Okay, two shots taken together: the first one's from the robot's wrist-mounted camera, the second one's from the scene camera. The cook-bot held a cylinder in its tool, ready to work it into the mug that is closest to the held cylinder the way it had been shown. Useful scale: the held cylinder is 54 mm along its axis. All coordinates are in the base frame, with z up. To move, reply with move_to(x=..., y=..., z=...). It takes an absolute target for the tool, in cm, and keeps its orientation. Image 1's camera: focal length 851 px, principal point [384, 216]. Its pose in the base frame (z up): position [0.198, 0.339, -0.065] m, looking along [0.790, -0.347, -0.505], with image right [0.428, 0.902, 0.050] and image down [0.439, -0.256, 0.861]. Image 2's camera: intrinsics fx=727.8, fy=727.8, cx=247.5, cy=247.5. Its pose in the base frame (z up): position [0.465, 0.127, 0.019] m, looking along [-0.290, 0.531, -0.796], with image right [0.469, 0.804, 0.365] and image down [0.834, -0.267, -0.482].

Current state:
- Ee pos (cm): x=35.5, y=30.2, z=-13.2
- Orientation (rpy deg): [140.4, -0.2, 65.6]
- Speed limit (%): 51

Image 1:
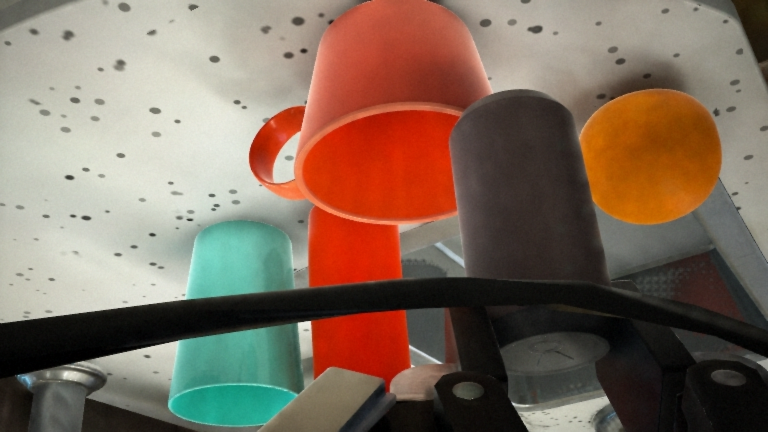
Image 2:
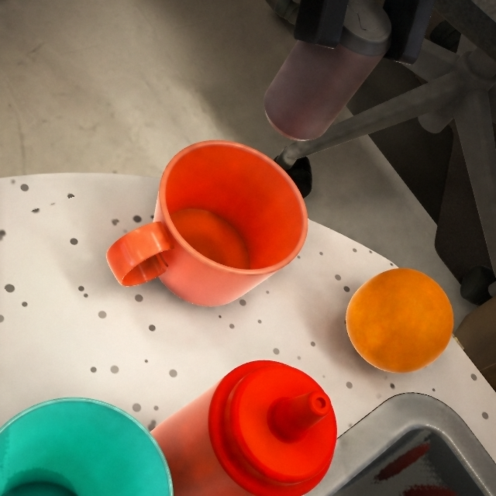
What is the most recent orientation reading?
[140.4, -0.2, 65.6]

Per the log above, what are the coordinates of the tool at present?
x=35.5, y=30.2, z=-13.2

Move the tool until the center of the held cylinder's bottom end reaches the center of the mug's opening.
move_to(x=37.9, y=26.7, z=-14.4)
